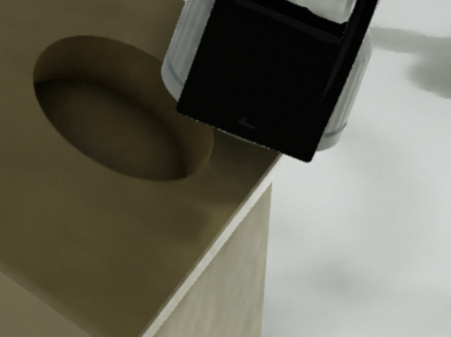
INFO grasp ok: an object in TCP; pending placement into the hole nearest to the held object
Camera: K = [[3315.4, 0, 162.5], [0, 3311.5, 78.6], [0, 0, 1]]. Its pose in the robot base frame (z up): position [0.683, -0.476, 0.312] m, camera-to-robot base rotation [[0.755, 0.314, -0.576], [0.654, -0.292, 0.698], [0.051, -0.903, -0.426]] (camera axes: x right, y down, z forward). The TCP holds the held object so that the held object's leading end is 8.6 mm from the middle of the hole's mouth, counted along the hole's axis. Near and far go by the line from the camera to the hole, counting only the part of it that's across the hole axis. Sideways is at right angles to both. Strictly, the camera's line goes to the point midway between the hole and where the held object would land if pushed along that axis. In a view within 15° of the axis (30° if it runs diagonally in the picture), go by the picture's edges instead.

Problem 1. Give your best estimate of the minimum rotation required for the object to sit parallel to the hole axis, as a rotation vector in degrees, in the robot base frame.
[7, 14, -3]
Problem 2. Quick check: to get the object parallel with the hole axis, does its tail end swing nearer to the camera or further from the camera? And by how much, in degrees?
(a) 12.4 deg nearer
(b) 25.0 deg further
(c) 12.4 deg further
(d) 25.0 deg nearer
a
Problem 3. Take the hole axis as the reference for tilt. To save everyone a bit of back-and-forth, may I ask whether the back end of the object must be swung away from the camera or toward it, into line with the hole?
Toward
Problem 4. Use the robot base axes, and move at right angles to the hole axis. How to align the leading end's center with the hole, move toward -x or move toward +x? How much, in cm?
-x, 1.1 cm
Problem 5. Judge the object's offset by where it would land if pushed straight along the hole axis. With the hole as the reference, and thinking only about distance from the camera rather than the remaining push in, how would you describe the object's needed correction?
Closer to the camera
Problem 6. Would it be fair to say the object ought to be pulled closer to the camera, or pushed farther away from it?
pulled
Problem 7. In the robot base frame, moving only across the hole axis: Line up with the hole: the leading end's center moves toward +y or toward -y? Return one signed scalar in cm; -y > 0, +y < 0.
1.3
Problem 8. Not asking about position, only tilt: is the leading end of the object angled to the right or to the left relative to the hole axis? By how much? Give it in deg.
right, 9.6 deg
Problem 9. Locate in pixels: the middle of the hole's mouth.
(123,107)
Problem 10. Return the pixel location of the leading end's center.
(252,99)
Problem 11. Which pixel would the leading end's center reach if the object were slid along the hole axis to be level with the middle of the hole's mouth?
(229,136)
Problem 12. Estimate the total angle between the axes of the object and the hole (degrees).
15.7 deg
